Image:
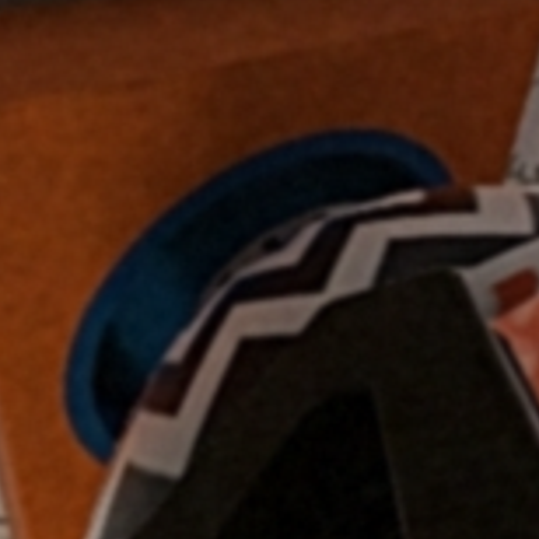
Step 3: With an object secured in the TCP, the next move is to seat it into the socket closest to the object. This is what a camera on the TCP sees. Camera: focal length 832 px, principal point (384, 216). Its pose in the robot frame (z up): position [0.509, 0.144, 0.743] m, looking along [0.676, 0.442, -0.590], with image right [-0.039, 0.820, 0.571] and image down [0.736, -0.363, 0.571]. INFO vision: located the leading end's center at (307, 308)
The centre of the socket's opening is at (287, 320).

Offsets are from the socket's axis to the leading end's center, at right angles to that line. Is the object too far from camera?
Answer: No

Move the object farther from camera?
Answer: Yes

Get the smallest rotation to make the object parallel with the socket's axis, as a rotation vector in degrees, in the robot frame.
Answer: [-3, -1, 0]

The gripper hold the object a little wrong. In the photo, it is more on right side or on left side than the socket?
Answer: Right side

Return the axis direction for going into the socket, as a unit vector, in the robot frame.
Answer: [0.00, 0.00, -1.00]

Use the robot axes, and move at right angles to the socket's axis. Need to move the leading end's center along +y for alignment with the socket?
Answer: No

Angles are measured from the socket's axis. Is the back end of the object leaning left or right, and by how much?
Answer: Left, 3°

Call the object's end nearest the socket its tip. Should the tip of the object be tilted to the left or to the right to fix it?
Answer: The tip should be tilted to the left.

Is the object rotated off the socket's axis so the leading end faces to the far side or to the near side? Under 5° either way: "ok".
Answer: ok

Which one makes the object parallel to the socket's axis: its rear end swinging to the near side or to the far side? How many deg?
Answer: 0°

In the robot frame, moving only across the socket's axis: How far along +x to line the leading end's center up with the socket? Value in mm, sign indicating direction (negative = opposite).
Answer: 5.2

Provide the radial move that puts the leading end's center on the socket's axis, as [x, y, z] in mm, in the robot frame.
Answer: [5.2, -2.5, 0.0]
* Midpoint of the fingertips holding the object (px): (418, 327)
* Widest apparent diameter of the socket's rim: 406 px
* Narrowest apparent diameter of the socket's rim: 235 px
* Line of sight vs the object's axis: 55°
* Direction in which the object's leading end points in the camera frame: [-0.53, -0.61, 0.59]
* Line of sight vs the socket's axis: 55°
